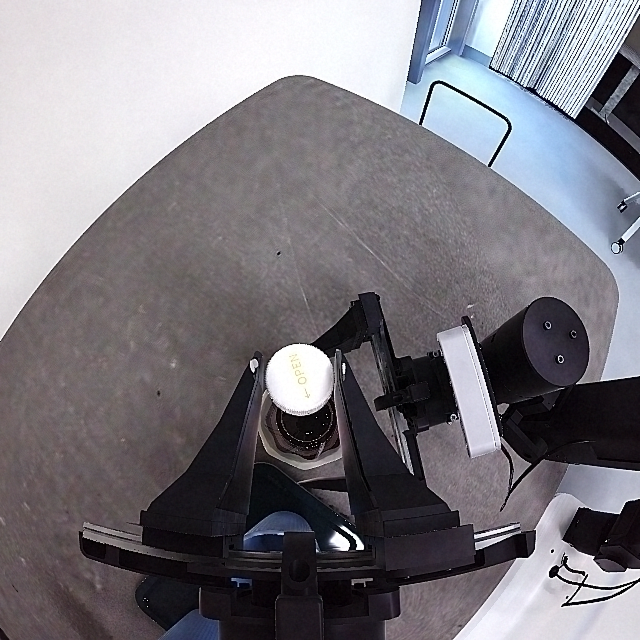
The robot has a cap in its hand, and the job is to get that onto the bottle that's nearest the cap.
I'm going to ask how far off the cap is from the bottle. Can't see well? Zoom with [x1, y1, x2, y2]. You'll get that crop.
[230, 310, 400, 480]
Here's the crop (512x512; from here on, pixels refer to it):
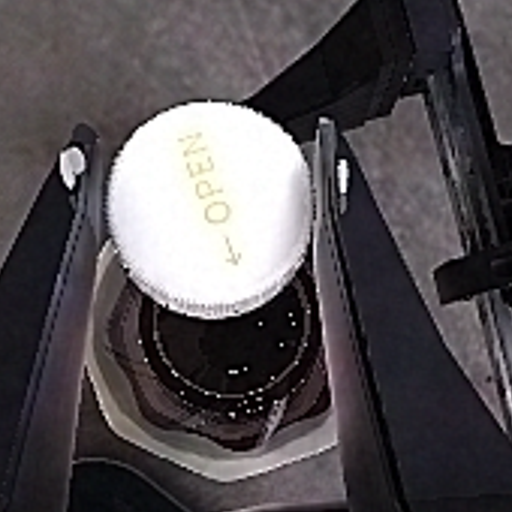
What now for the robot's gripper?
Swing the cap's top 4° toward the bottom of the picture, pivoting on its lower end. Move the cap 3.1 mm to the right and 14.8 mm toward the bottom of the picture. Then push it straight on.
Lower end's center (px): (211, 222)
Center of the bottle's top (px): (231, 319)
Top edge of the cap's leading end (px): (212, 129)
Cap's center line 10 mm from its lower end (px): (210, 208)
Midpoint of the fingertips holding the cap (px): (210, 140)
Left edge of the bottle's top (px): (151, 317)
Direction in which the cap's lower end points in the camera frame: [-0.04, 0.39, 0.92]
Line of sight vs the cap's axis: 12°
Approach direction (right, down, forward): [-0.04, 0.32, 0.95]
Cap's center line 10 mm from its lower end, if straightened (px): (210, 213)
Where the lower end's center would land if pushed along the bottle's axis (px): (211, 224)
